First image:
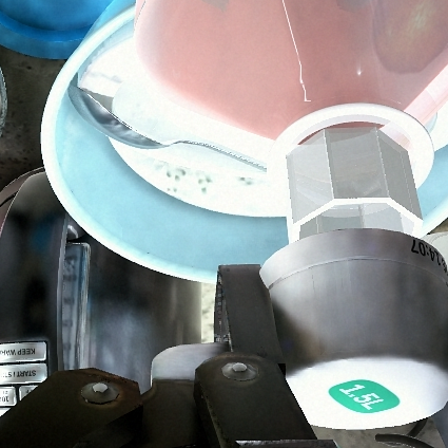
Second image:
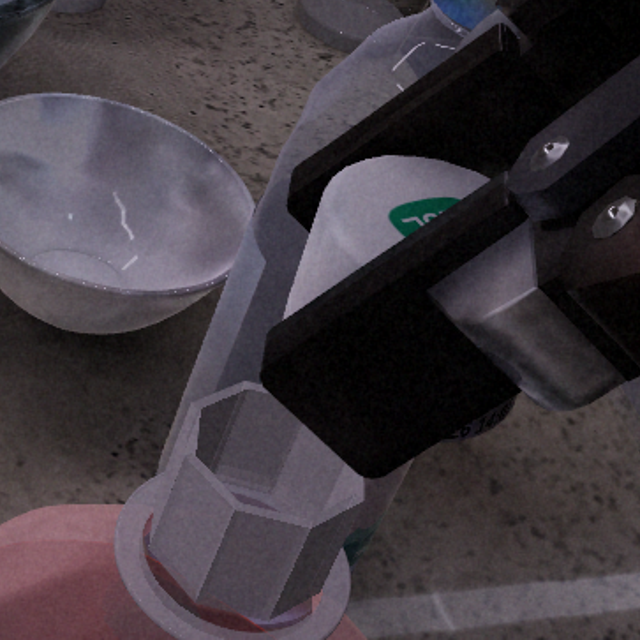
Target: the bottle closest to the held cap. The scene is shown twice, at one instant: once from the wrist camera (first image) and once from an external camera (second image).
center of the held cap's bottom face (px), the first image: (350, 276)
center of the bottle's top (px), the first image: (354, 239)
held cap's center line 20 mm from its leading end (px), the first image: (362, 385)
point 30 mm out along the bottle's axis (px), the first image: (376, 376)
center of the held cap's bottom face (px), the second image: (399, 358)
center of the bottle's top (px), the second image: (276, 450)
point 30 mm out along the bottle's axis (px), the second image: (352, 276)
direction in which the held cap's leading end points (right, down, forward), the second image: [-0.23, 0.83, 0.52]
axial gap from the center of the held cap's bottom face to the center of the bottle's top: 16.8 mm
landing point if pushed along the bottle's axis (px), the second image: (355, 450)
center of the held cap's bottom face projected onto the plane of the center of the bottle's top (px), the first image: (339, 202)

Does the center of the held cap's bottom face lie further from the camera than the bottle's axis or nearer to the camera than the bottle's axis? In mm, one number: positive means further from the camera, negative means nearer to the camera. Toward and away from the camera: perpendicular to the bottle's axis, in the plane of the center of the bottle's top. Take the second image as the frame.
+6.8

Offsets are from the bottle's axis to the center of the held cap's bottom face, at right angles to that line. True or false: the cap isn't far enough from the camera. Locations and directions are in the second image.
False

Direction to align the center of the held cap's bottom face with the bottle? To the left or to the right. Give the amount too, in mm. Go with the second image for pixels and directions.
left, 9.4 mm

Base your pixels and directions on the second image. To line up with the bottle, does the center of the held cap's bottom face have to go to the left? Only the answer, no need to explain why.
yes

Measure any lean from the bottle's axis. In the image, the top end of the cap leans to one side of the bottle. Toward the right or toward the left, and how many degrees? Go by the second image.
Toward the left, 6°

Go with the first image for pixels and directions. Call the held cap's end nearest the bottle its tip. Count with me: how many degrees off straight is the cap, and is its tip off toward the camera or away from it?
6 degrees, toward the camera.

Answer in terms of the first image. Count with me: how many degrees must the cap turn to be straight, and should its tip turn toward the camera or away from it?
6 degrees, away from the camera.
